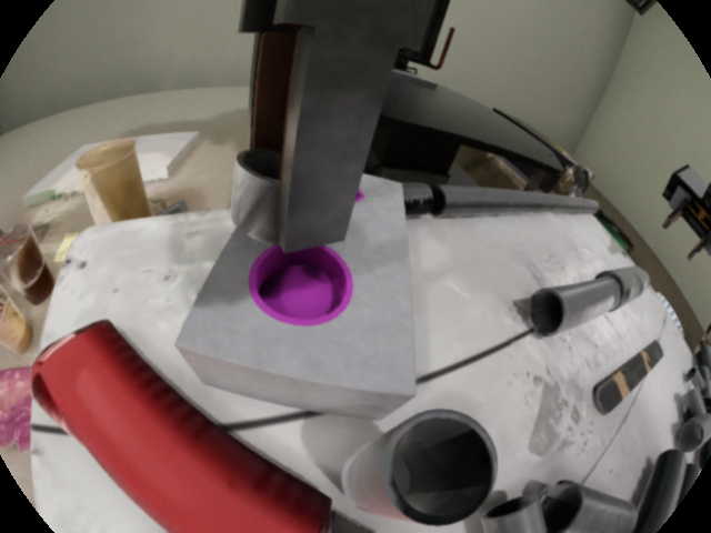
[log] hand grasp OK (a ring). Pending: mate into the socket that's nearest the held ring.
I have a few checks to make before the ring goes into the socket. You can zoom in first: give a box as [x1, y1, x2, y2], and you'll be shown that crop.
[180, 150, 390, 360]
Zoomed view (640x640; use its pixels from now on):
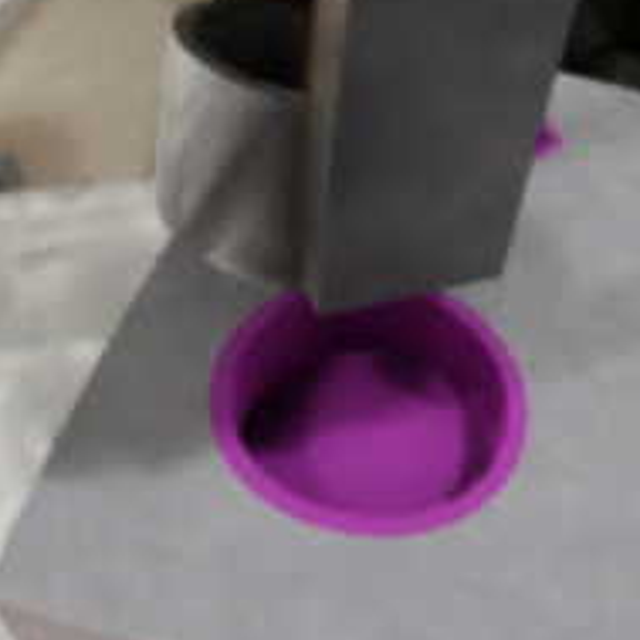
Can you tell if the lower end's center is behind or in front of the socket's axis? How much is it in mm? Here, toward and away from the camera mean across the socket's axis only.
behind, 10.8 mm
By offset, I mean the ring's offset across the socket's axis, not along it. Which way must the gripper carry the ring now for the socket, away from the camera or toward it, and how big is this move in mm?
Toward the camera, 10.8 mm.
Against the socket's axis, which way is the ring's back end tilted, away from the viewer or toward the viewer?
away
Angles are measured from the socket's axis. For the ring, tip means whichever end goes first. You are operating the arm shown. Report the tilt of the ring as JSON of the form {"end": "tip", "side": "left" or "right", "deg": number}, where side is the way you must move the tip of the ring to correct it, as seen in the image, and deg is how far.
{"end": "tip", "side": "right", "deg": 10}
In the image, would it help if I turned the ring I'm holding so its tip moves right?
Yes
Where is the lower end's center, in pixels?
[281, 213]
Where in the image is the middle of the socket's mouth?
[374, 389]
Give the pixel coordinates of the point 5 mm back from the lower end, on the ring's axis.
[292, 168]
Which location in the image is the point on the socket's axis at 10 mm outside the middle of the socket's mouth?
[383, 318]
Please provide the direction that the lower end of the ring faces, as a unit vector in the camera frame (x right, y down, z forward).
[-0.36, 0.75, 0.56]
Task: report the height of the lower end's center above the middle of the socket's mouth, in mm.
12.6 mm
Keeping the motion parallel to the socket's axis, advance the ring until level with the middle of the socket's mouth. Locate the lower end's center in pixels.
[279, 306]
